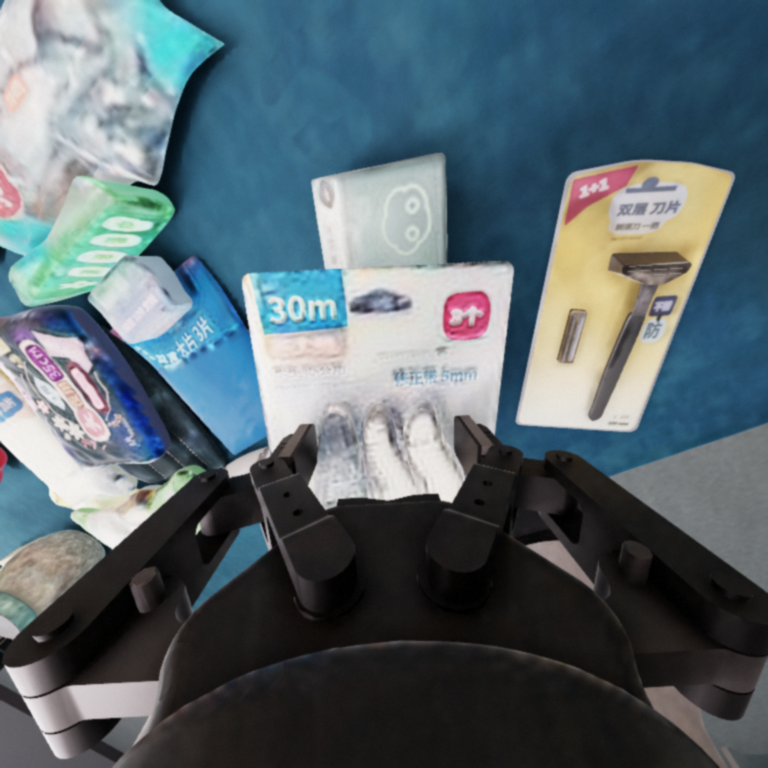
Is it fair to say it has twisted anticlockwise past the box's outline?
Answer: No
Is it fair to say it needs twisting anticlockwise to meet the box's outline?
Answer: Yes
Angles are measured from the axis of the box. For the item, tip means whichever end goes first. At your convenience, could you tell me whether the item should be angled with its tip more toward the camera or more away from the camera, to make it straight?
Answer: Toward
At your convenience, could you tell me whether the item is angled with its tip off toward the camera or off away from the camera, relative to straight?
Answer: Away
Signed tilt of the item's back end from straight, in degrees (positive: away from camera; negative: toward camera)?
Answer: -10°
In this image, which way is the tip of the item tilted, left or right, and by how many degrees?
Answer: Left, 7 degrees
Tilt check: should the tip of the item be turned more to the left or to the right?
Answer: right
